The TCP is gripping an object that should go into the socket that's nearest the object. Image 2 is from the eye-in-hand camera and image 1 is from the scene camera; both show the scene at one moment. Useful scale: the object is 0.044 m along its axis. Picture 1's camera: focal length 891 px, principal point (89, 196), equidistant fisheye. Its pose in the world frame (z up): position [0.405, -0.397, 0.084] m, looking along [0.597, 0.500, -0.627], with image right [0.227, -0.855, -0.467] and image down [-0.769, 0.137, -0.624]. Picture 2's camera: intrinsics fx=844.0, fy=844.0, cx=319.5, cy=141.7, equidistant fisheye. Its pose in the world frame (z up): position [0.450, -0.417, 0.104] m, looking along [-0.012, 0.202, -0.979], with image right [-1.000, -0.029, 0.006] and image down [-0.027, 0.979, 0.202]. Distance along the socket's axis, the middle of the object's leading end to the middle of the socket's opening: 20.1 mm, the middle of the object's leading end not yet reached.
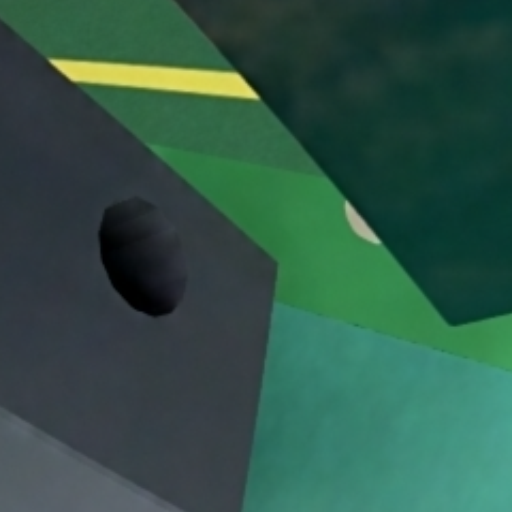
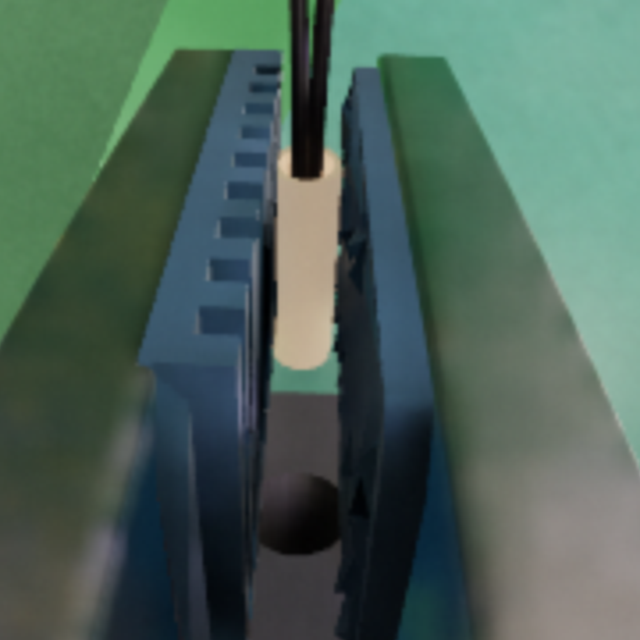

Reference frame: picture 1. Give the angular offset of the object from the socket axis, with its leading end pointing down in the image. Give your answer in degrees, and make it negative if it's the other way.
+3
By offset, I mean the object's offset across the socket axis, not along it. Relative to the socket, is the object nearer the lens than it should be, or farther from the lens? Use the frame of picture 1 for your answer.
Farther
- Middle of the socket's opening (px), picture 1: (145, 255)
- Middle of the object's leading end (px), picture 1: (358, 216)
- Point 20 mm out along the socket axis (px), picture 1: (328, 186)
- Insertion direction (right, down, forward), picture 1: [-0.68, 0.31, 0.66]
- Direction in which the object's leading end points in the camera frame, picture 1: [-0.63, 0.35, 0.70]
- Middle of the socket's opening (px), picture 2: (297, 512)
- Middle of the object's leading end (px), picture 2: (301, 356)
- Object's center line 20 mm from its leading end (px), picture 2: (305, 193)
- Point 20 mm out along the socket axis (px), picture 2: (300, 388)
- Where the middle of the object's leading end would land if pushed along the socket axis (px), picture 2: (298, 482)
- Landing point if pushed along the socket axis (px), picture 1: (175, 279)
